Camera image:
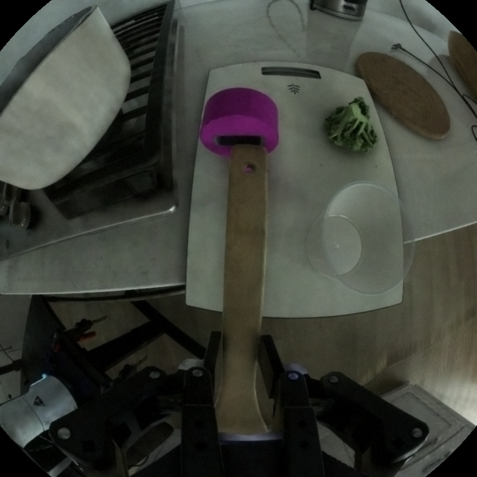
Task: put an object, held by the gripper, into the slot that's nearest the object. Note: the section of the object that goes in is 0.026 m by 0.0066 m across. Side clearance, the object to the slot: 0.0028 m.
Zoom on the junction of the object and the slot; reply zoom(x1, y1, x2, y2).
zoom(150, 90, 320, 260)
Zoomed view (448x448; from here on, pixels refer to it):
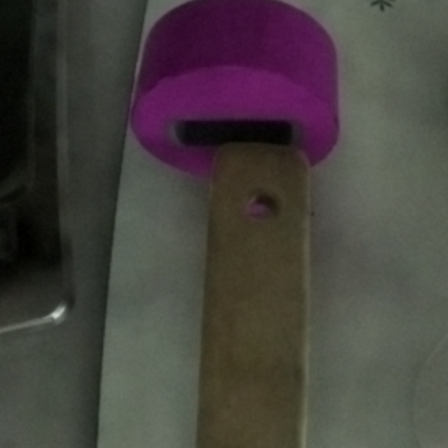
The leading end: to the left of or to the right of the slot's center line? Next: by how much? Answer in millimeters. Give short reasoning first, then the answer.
Leading end at (262, 146), slot at (234, 133)
Gap along the axis ≈ 1.6 mm
Pushed straight in, it lands at (262, 142)
Its miss has a component of 29.1 px right
Scale that way ≈ 3.71 px/mm
Offset = 29.1 / 3.71 = 7.8 mm
Answer: 7.8 mm right
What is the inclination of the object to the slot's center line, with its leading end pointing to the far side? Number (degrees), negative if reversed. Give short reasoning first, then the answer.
Leading end at (262, 146)
50 mm back along its center line: (255, 321)
If it were straight, that would be at (251, 321)
The difference has a component of 0.3 px to the near side
At about 1.01 px/mm, that's 0.3 / 1.01 = 0.3 mm
Its back end leans asin(0.3 / 50) = 0° that way
Answer: 0
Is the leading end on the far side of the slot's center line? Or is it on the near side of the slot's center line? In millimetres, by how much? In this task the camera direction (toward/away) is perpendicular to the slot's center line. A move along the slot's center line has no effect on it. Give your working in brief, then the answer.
Leading end at (262, 146), slot at (234, 133)
Gap along the axis ≈ 1.6 mm
Pushed straight in, it lands at (262, 142)
Its miss has a component of 6.6 px to the far side
Scale that way ≈ 1.96 px/mm
Offset = 6.6 / 1.96 = 3.4 mm
Answer: 3.4 mm to the far side
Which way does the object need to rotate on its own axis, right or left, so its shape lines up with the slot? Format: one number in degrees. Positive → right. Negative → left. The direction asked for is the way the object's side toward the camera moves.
-7
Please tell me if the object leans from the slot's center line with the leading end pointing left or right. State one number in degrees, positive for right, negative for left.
-1
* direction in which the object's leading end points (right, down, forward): [0.05, -0.99, 0.13]
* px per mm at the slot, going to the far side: 2.0
